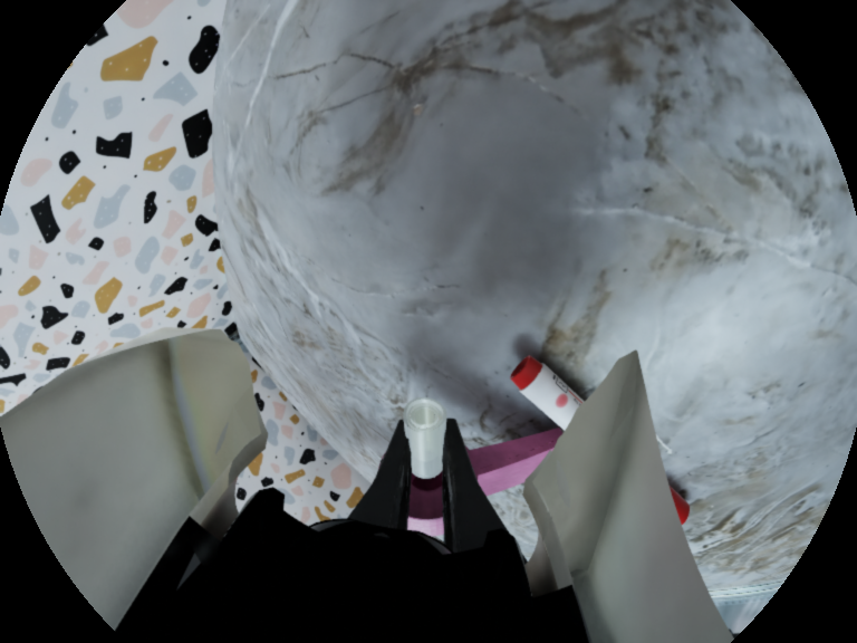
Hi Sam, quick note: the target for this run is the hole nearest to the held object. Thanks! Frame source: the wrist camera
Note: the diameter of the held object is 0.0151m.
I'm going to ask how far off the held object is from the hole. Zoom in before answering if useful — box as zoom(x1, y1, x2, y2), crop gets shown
zoom(340, 360, 500, 520)
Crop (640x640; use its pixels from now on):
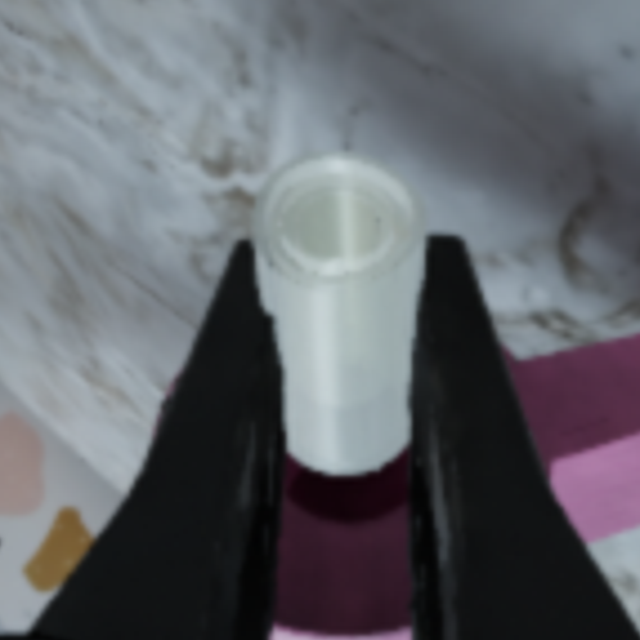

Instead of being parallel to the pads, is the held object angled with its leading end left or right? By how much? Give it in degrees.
0 degrees

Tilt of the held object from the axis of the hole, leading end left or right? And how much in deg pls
left, 2 degrees

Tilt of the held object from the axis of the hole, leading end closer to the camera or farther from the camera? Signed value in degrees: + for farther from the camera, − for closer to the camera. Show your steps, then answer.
If it were straight, the held object would be seen about 23° from end-on
It's seen about 28° from end-on
Its rear end leans 28 - 23 = 5° farther from the camera, so its leading end points closer to the camera
So: -5

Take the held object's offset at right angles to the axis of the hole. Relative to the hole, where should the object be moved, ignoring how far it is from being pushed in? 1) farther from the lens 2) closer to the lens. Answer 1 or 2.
1
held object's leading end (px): (345, 413)
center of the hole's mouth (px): (350, 450)
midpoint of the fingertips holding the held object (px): (345, 272)
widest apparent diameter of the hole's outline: 160 px
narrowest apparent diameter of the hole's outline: 141 px
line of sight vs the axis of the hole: 22 degrees
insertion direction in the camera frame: [0.03, 0.76, 0.64]
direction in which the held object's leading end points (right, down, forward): [0.01, 0.82, 0.58]
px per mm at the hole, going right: 8.5
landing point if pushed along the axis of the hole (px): (350, 462)
